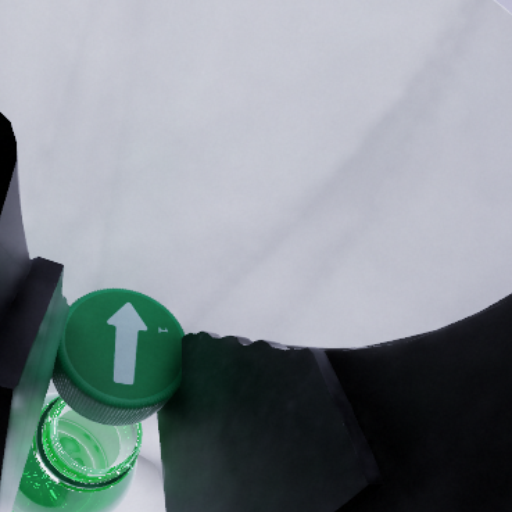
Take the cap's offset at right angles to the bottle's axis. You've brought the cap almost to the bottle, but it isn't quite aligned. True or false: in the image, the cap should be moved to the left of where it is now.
False
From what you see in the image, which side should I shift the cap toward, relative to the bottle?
The right
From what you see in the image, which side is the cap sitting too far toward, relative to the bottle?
The left
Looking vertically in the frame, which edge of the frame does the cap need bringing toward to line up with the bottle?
The bottom edge
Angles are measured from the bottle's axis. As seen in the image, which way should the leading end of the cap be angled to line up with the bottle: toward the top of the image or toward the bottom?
top
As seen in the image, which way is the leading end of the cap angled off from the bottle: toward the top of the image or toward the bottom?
bottom
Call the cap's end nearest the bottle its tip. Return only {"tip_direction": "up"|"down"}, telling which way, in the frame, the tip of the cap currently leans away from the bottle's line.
{"tip_direction": "down"}
